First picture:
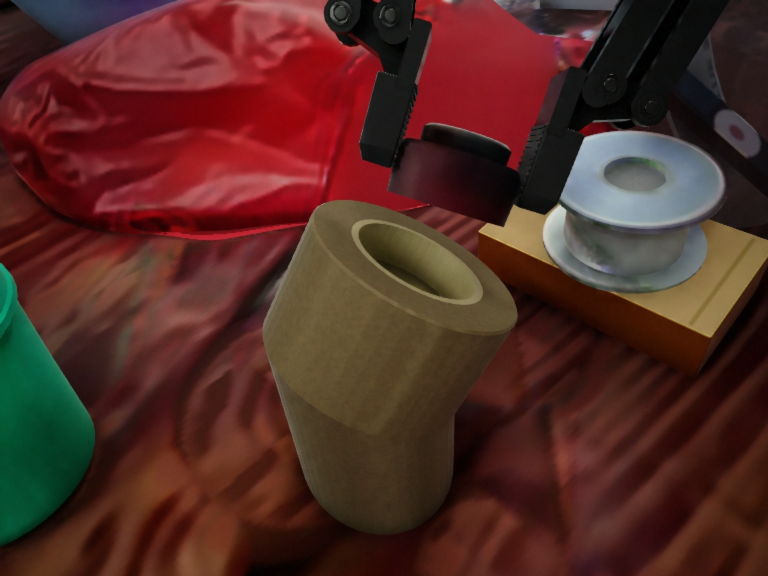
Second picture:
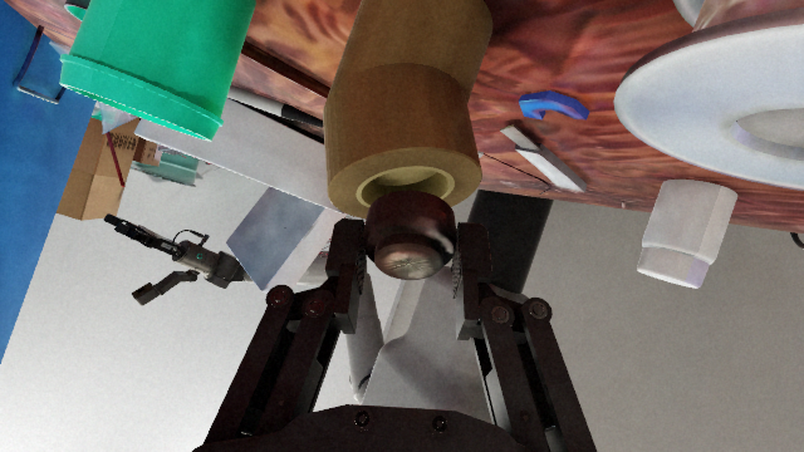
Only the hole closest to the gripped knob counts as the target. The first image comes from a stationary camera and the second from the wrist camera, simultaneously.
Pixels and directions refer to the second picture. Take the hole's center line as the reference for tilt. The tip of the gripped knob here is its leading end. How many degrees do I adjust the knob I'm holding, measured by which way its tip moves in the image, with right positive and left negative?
-9°
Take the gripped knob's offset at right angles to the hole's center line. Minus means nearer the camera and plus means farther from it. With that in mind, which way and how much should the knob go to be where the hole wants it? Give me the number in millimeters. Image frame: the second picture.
+4.7 mm
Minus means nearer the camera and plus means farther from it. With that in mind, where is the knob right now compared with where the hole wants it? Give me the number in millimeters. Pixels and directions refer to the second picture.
-4.7 mm
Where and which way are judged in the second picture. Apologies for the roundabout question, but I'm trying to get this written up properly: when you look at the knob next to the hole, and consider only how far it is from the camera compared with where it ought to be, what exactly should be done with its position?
Move it farther from the camera
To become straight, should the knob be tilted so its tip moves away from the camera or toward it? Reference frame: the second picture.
It should be tilted so its tip moves toward the camera.
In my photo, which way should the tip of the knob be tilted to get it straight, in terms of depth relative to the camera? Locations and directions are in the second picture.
Toward the camera
